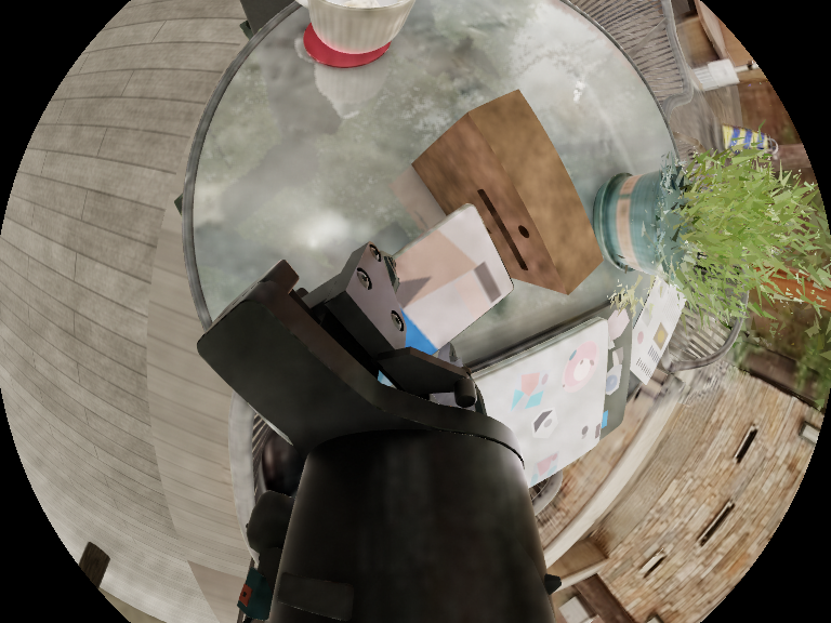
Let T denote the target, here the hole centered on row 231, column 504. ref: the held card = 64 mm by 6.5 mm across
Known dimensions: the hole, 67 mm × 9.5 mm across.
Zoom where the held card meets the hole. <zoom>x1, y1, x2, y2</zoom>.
<zoom>350, 130, 590, 370</zoom>
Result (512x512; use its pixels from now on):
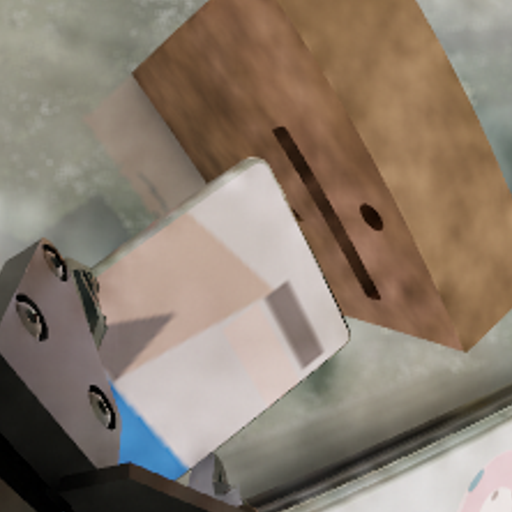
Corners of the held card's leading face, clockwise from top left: (253, 155), (265, 155), (354, 336), (342, 330)
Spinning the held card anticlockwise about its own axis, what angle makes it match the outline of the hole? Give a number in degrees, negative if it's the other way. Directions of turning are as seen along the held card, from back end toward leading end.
8
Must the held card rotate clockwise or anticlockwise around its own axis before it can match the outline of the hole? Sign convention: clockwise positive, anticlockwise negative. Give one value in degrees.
-8
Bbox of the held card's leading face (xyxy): [253, 155, 354, 336]
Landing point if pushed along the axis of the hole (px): (363, 208)
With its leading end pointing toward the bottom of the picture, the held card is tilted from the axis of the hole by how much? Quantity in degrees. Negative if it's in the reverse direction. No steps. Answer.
0
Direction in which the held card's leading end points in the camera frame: [0.79, -0.61, 0.05]
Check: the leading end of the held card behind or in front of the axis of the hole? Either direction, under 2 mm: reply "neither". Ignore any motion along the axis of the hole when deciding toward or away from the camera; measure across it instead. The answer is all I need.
In front
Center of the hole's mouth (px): (330, 216)
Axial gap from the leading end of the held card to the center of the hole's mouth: 22.4 mm
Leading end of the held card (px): (309, 250)
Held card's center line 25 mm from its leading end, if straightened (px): (241, 302)
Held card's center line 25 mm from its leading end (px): (241, 301)
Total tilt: 0°
